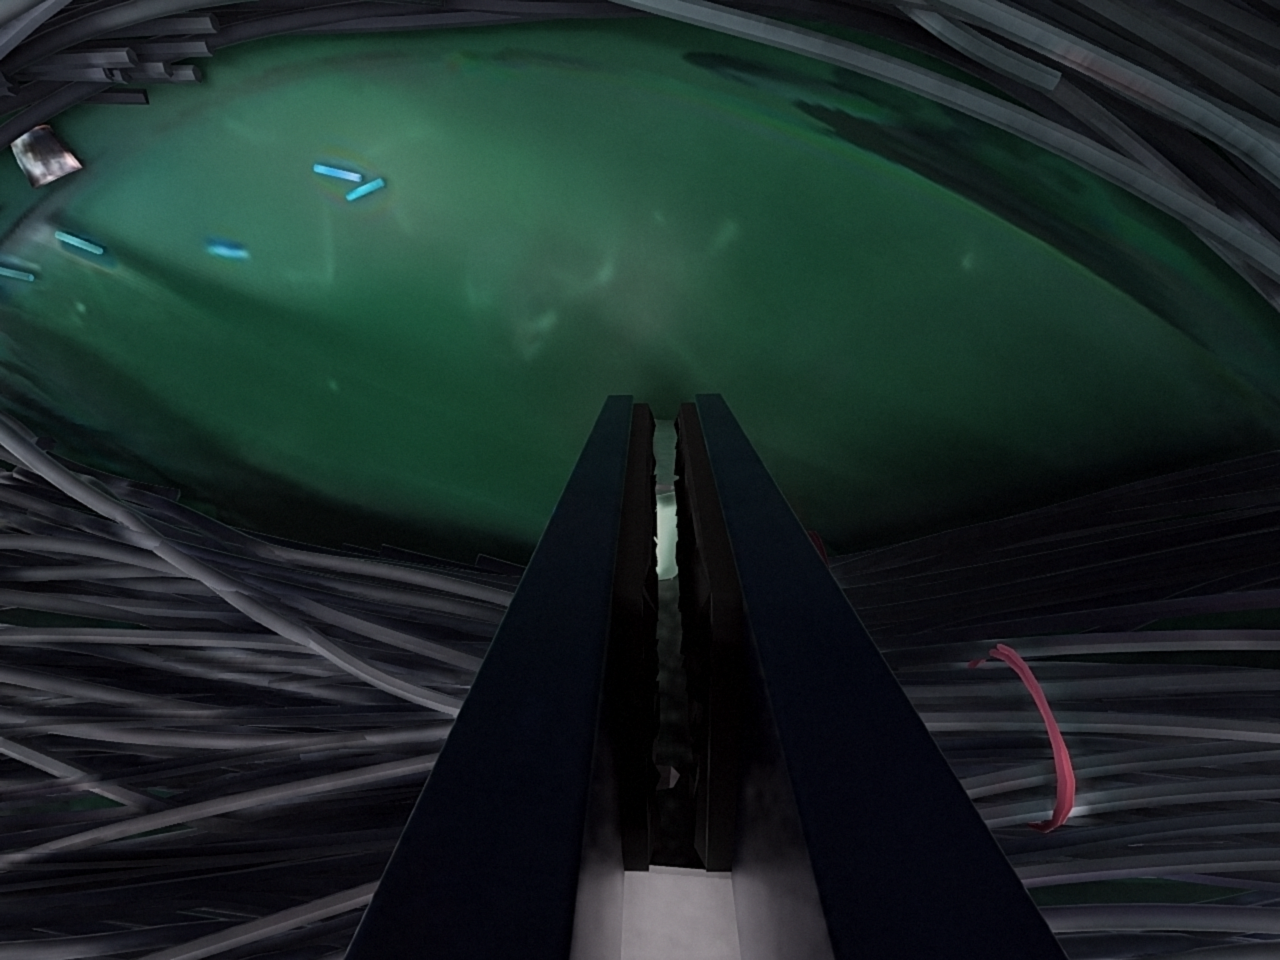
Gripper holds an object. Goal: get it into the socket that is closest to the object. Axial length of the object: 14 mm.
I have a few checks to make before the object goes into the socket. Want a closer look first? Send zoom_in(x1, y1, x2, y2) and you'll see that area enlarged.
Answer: zoom_in(590, 480, 740, 630)
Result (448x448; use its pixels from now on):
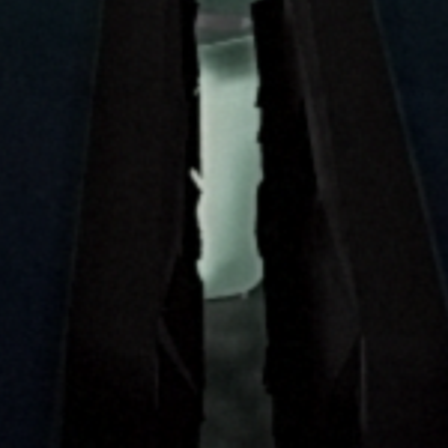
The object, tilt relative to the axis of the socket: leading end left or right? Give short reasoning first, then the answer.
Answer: Leading end at (222, 304)
10 mm back along its center line: (224, 120)
If it were straight, that would be at (235, 121)
The difference has a component of 11.6 px left
At about 20.57 px/mm, that's 11.6 / 20.57 = 0.6 mm
Its back end leans asin(0.6 / 10) = 3° that way, so its leading end points right
=> right
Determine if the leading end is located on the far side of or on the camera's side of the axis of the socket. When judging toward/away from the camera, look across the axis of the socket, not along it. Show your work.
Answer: Leading end at (222, 304), socket at (209, 286)
Gap along the axis ≈ 0.1 mm
Pushed straight in, it lands at (222, 306)
Its miss has a component of 18.5 px towards the camera
Scale that way ≈ 9.29 px/mm
Offset = 18.5 / 9.29 = 2.0 mm
=> camera's side
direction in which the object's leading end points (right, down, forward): [0.00, 0.95, 0.32]
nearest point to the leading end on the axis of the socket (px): (209, 284)
